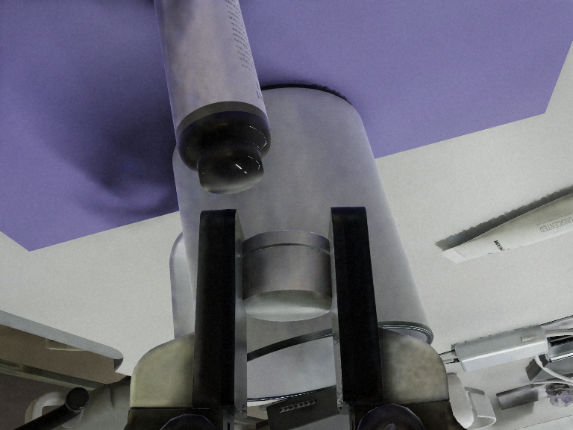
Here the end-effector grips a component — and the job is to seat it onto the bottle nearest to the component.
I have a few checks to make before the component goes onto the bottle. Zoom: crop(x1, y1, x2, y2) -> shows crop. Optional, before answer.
crop(90, 30, 390, 330)
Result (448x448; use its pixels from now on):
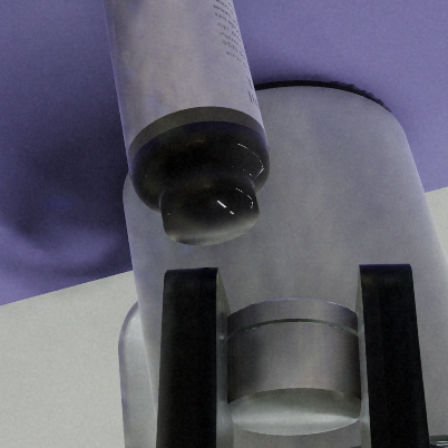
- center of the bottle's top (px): [211, 220]
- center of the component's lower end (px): [291, 328]
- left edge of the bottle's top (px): [163, 230]
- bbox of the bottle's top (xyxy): [163, 192, 259, 245]
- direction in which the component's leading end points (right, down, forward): [-0.03, -0.89, 0.46]
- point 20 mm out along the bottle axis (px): [233, 327]
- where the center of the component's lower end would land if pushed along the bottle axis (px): [260, 195]
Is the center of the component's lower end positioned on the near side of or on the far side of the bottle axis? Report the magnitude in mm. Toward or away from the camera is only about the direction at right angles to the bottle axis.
4 mm to the near side
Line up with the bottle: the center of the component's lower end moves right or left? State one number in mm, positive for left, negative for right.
9
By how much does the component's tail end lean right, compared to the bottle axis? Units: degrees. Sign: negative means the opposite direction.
-10
